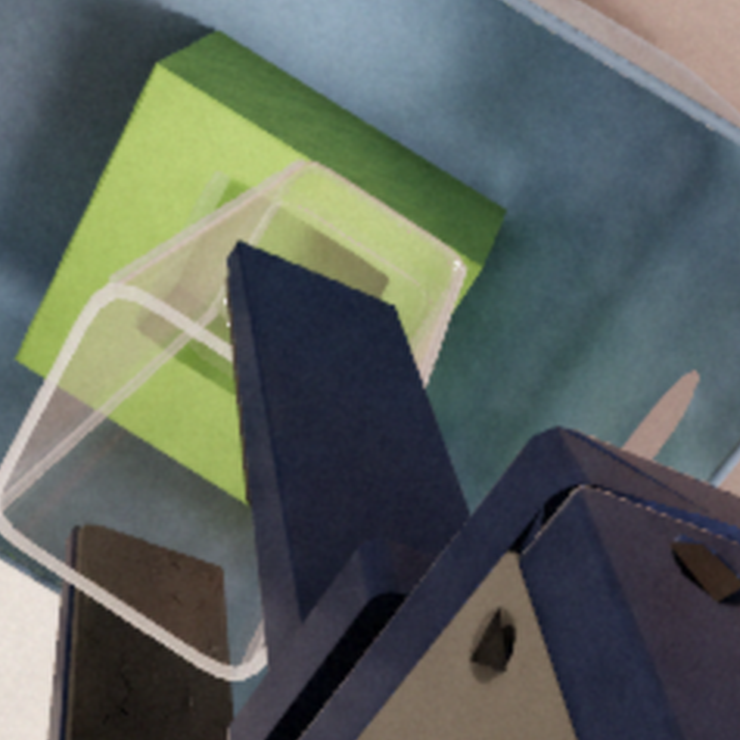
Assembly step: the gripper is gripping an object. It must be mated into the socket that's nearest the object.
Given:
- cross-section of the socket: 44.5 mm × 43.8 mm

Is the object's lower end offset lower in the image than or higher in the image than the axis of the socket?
higher
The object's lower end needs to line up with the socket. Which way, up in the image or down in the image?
down
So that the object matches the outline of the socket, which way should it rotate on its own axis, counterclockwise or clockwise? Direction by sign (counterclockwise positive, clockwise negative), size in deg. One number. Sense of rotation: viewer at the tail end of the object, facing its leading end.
+1
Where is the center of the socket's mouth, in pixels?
(256, 304)
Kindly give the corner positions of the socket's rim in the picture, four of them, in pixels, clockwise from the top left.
(215, 165), (394, 277), (295, 433), (128, 329)
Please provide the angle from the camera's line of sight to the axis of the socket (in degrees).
27
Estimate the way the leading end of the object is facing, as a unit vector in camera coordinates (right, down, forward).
[0.26, -0.38, 0.89]
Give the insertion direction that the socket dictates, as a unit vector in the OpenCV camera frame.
[0.25, -0.39, 0.89]
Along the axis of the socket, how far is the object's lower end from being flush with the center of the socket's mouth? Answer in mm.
7.4 mm
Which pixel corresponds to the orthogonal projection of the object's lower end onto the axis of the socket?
(246, 317)
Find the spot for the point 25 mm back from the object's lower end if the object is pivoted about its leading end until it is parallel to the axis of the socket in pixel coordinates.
(306, 331)
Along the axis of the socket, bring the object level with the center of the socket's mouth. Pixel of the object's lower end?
(346, 273)
